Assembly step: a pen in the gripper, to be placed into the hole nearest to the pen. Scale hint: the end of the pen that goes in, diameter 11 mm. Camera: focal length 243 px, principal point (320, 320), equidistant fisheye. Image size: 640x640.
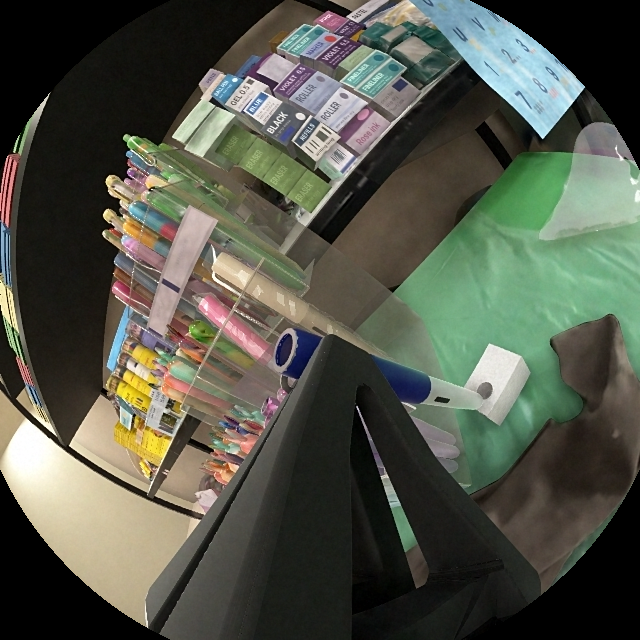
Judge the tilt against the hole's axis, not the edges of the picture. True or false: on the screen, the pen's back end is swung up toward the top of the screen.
False

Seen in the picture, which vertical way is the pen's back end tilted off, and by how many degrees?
Down, 14°

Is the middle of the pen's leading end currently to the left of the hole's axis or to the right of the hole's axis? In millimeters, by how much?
Left, 7 mm

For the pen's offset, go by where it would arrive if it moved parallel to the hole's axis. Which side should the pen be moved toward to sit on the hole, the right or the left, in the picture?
right

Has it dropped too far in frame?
Yes

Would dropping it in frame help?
No

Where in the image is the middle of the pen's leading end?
(477, 401)

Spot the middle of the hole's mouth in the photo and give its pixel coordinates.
(484, 390)

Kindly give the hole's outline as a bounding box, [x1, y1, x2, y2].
[476, 382, 492, 399]

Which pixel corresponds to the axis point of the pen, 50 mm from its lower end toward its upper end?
(447, 395)

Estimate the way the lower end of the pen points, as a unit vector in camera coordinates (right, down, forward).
[0.79, 0.33, 0.51]

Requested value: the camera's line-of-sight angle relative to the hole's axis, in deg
29°

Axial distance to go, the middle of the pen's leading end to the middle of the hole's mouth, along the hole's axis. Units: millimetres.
3 mm

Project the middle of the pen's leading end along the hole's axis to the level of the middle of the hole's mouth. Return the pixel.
(478, 402)
